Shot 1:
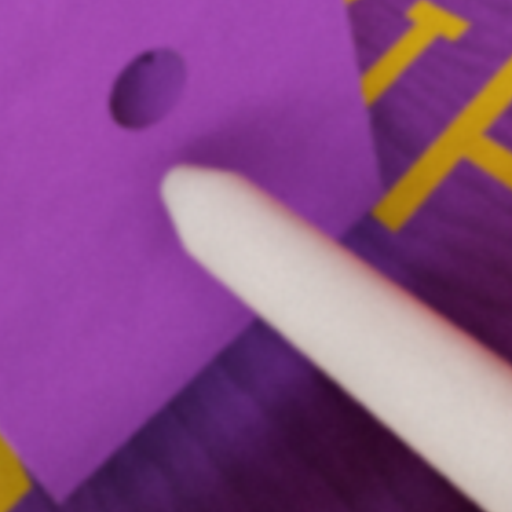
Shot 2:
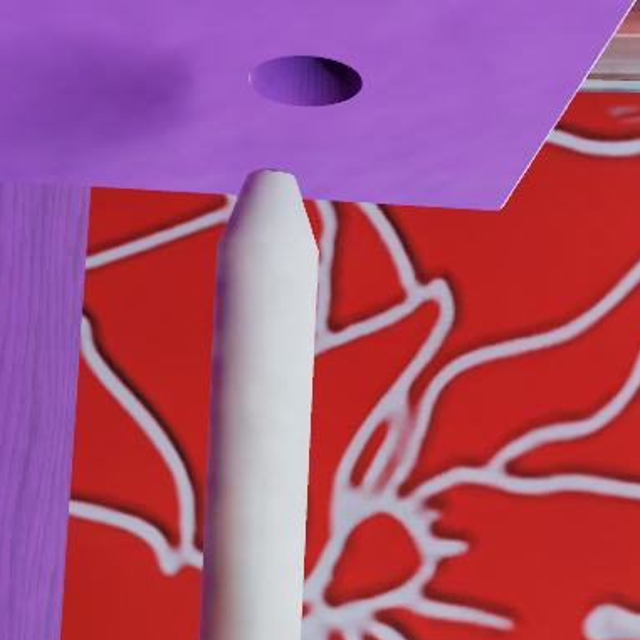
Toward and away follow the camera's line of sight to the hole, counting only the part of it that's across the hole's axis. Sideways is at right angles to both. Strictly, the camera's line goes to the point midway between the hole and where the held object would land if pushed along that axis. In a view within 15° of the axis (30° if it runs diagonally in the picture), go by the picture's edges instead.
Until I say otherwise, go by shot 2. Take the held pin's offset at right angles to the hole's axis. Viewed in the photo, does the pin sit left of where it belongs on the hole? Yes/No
Yes

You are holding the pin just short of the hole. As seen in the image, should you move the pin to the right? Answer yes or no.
Yes

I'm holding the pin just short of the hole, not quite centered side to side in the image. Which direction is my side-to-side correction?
Rightward.

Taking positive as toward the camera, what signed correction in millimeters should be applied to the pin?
-4 mm

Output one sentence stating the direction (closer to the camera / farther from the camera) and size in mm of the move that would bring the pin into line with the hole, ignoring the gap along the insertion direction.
Move it 4 mm farther from the camera.

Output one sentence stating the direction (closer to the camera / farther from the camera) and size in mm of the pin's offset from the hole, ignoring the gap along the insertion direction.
The pin is 4 mm closer to the camera.

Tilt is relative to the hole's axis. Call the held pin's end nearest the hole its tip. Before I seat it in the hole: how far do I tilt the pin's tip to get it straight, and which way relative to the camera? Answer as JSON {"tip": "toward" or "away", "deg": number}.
{"tip": "away", "deg": 7}
